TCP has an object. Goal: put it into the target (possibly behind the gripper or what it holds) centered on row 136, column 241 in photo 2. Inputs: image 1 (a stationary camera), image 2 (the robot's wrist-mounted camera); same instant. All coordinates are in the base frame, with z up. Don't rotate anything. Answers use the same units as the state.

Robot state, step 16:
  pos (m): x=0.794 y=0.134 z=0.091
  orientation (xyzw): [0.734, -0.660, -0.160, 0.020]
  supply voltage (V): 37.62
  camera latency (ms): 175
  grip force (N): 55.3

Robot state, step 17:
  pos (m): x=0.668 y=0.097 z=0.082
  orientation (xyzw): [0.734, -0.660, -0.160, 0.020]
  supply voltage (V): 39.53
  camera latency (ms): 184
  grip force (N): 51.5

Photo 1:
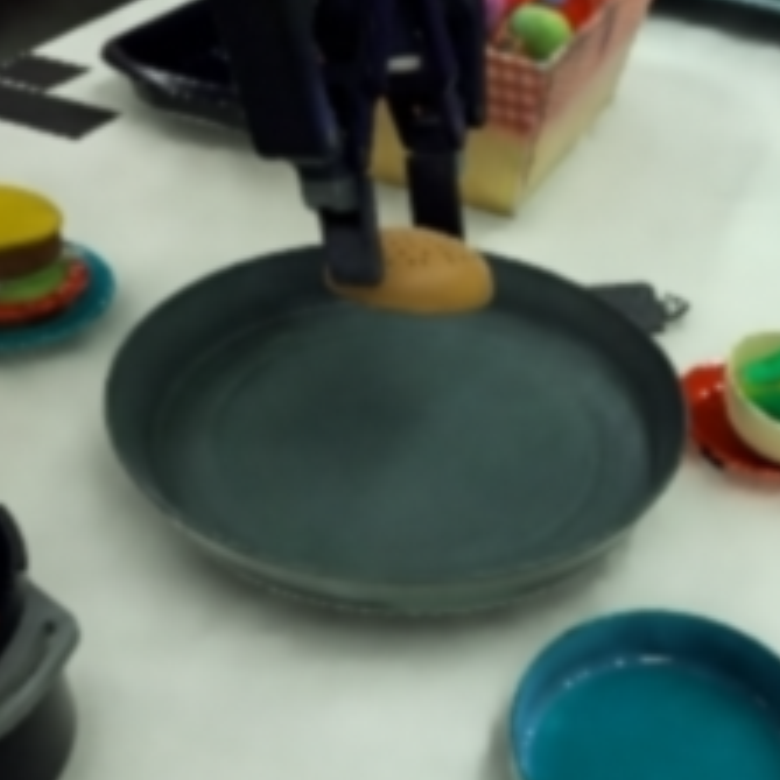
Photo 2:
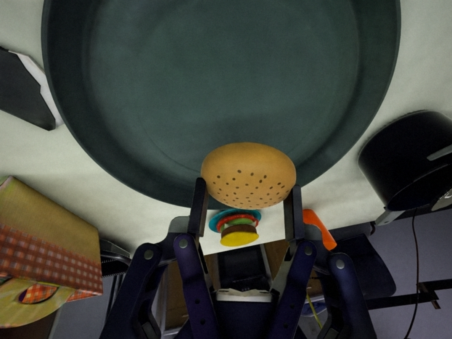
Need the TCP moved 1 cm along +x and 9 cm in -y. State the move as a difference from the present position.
x=0.010 y=-0.090 z=0.000
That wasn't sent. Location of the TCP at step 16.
x=0.794 y=0.134 z=0.091
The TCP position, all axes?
x=0.668 y=0.097 z=0.082
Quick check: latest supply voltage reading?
39.53 V
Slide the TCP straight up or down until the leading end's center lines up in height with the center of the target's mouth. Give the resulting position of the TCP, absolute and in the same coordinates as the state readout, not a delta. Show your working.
Now at x=0.668 y=0.097 z=0.082
Move by x=0.000 y=0.000 z=-0.042
x: 0.668 + 0.000 = 0.668
y: 0.097 + 0.000 = 0.097
z: 0.082 - 0.042 = 0.040
Answer: x=0.668 y=0.097 z=0.040
